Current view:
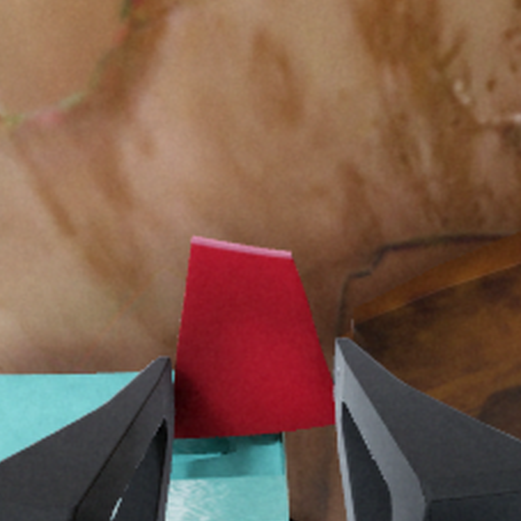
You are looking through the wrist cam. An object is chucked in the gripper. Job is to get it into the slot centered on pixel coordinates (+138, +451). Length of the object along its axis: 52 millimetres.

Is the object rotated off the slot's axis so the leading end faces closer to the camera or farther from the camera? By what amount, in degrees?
closer, 21°

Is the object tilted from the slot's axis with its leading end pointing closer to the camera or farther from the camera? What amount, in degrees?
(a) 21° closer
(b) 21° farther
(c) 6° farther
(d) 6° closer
a

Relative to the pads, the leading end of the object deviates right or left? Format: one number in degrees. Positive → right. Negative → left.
4

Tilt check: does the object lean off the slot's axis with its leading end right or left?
left

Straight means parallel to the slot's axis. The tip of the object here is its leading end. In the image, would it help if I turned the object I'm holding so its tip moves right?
Yes

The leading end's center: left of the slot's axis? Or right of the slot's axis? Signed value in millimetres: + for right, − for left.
28.1

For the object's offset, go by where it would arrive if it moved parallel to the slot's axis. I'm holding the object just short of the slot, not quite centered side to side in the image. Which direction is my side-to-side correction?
Leftward.

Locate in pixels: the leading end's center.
(256, 433)

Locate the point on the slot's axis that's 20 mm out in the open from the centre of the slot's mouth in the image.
(120, 411)

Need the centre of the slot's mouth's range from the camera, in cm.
18.4 cm

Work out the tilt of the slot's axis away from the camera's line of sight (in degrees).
29°

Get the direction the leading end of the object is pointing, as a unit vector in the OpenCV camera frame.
[0.11, 0.95, 0.28]

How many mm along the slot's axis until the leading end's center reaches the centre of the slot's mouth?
4.4 mm

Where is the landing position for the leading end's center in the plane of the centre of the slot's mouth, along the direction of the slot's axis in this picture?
(257, 442)

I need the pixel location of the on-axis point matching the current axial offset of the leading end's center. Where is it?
(134, 443)
